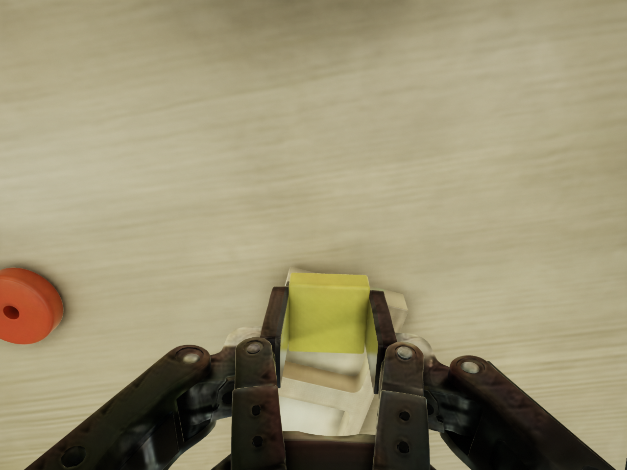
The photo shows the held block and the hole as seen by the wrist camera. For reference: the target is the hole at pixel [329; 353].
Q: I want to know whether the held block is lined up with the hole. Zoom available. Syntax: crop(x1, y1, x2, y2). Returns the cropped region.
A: crop(130, 110, 470, 450)
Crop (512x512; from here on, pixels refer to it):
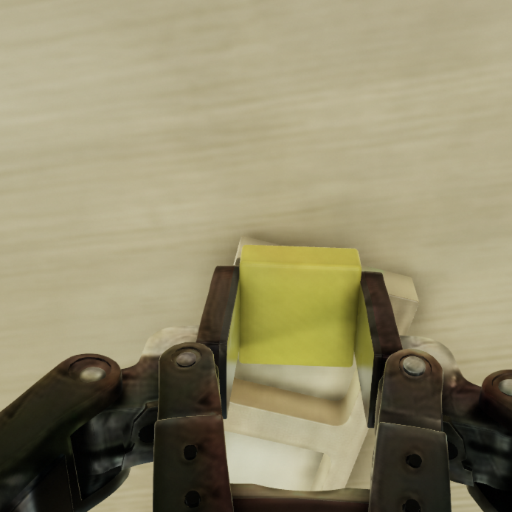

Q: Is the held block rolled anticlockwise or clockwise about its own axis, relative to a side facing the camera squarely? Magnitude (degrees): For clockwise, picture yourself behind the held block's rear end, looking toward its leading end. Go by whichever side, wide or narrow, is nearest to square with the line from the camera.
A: clockwise, 3 deg

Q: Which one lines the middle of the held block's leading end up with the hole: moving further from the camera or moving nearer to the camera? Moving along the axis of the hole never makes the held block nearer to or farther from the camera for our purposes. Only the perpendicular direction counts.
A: further

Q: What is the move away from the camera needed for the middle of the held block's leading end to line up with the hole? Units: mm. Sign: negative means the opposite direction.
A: 26.7

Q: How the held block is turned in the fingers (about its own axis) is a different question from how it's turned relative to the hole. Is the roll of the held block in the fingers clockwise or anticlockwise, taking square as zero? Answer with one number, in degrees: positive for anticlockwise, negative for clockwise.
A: -1

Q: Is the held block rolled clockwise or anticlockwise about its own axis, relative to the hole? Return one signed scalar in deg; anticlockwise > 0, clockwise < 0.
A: 13
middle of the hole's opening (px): (300, 365)
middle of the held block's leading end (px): (297, 295)
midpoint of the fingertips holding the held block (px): (297, 297)
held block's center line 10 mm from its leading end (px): (298, 315)
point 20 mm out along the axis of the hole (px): (300, 412)
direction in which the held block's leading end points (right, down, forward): [0.02, -0.38, 0.92]
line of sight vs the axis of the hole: 38 deg
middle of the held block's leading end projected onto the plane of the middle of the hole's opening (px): (297, 289)
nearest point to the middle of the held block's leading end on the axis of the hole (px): (300, 372)
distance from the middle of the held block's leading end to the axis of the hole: 26.7 mm
